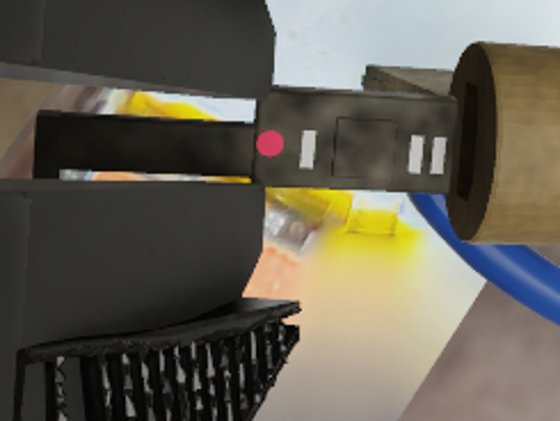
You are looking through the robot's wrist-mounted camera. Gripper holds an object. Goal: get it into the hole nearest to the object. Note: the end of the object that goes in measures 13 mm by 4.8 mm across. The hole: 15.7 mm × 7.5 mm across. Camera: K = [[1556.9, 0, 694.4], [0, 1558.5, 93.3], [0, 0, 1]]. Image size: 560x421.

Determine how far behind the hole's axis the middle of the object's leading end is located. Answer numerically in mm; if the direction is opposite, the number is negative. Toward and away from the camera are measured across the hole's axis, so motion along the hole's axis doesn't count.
0.0
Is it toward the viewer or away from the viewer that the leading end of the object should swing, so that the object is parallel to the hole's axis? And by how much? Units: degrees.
away, 4°
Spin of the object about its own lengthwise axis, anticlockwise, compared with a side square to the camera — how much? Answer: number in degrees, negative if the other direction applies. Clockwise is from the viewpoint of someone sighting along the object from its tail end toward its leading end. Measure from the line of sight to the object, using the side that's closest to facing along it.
-14
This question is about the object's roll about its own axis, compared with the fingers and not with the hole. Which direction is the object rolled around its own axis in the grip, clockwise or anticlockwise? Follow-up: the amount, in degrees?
clockwise, 14°
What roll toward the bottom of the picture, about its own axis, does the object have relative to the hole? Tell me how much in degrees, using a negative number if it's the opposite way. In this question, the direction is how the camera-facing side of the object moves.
6
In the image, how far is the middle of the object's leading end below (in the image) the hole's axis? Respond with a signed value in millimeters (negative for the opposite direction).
0.5
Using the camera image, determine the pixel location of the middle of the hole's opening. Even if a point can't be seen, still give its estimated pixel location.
[468, 141]
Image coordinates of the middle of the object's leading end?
[452, 145]
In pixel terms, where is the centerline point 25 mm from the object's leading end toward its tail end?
[261, 135]
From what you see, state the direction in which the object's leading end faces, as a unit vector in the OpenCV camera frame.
[0.94, 0.06, 0.34]
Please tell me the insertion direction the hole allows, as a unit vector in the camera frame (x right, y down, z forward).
[0.91, 0.06, 0.40]
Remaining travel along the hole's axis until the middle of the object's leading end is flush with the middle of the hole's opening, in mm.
2.1 mm
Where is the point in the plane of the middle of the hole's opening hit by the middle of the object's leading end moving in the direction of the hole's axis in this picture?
[468, 145]
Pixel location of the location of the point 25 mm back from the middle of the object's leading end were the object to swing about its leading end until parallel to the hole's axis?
[262, 136]
